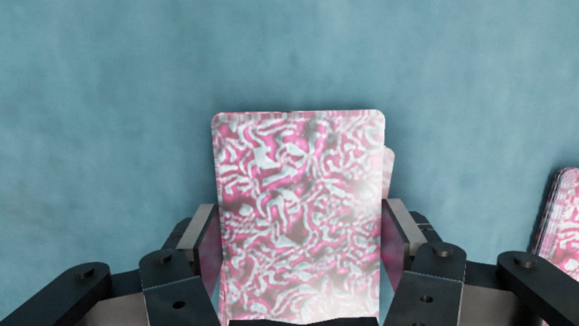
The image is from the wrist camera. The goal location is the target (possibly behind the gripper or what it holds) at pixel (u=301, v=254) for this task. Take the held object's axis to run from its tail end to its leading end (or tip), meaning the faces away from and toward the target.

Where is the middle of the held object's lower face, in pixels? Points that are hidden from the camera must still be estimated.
[300, 232]

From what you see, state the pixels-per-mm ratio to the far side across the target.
2.3

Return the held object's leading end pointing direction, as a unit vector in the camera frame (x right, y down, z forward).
[0.01, -0.28, 0.96]

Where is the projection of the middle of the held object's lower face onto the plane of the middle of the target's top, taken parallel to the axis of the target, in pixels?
[299, 229]

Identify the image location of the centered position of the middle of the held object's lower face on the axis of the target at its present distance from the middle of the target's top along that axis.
[301, 258]

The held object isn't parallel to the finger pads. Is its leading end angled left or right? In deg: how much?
Hard to tell from this view: probably between 18° left and 11° right. I'd look again from closer, or from another side.

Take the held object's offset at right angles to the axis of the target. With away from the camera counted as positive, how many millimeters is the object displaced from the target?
-10 mm

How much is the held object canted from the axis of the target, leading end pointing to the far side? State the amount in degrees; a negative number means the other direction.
0

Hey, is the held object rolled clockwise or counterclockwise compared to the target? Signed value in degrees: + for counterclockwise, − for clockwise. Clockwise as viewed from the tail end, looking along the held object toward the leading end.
7
